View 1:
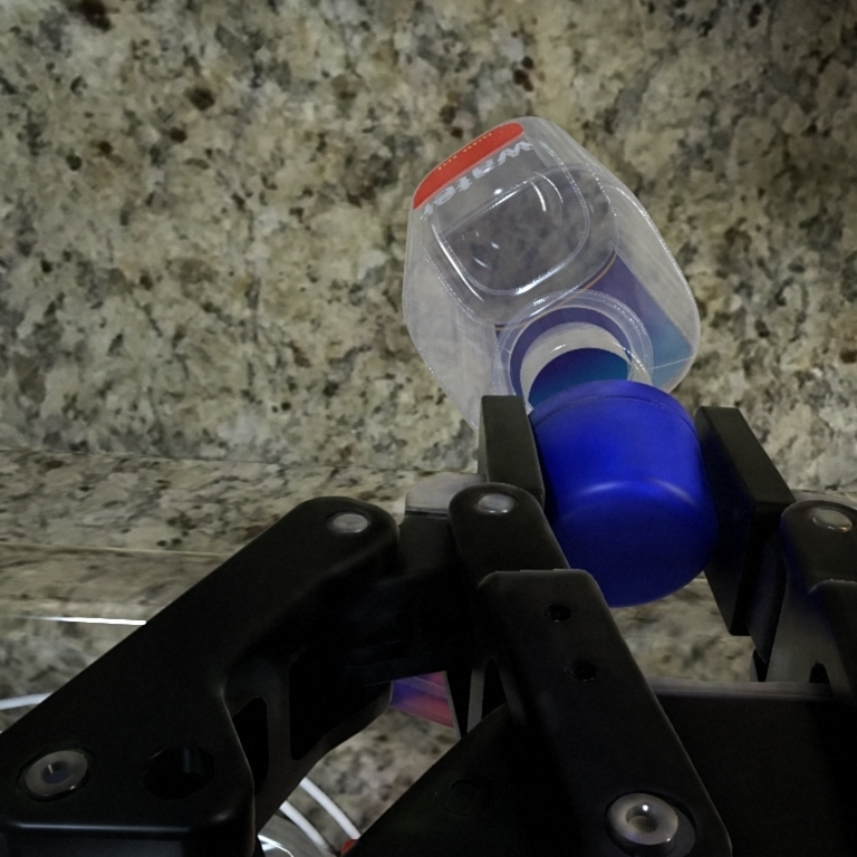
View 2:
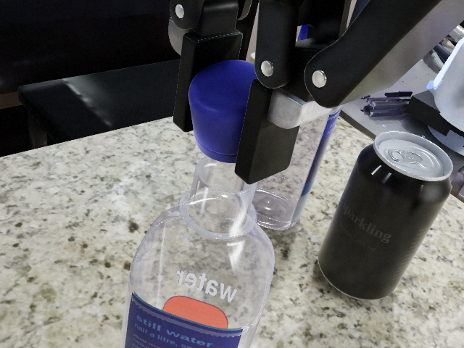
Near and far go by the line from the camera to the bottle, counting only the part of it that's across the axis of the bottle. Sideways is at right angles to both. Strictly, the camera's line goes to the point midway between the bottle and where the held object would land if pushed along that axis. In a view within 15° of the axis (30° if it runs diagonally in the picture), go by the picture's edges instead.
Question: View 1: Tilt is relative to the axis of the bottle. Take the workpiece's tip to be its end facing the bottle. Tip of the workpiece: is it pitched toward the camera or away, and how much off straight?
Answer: Toward, 18°

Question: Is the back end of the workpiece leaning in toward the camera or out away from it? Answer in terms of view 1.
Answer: away

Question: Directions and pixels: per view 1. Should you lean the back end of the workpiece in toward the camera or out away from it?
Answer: toward

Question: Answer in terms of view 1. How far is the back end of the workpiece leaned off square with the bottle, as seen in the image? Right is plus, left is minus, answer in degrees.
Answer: -8°

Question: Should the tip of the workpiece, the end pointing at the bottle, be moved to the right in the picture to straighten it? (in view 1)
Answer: No
